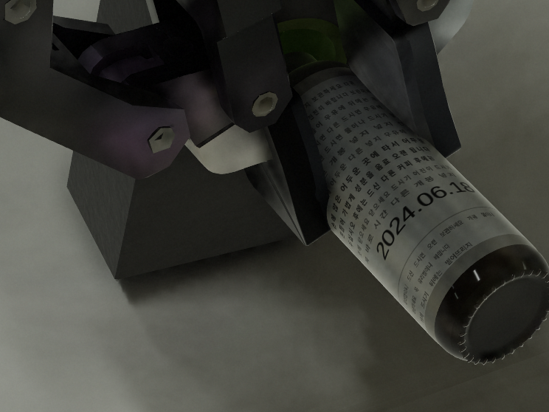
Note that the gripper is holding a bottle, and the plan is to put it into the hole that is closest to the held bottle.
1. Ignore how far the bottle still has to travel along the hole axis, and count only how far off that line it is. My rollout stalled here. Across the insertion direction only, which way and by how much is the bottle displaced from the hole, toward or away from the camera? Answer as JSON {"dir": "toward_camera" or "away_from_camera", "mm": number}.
{"dir": "toward_camera", "mm": 1.5}
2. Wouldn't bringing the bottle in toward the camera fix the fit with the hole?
No
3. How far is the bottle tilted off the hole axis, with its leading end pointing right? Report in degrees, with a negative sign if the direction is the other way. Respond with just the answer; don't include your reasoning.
-10
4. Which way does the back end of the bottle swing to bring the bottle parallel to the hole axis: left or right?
left
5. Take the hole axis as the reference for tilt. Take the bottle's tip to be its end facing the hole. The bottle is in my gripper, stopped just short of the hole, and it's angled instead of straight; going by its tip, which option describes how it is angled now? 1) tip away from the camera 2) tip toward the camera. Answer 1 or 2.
1
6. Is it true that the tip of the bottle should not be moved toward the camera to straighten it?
No
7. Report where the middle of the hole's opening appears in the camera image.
(276, 76)
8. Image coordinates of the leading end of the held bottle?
(283, 86)
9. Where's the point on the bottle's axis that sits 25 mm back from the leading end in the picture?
(357, 162)
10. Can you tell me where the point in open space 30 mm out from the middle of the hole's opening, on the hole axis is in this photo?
(344, 190)
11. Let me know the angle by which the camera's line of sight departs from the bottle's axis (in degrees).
51
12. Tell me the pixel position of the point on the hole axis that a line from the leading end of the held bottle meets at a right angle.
(284, 91)
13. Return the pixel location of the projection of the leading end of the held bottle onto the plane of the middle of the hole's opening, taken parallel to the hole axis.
(274, 72)
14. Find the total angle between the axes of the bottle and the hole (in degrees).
11
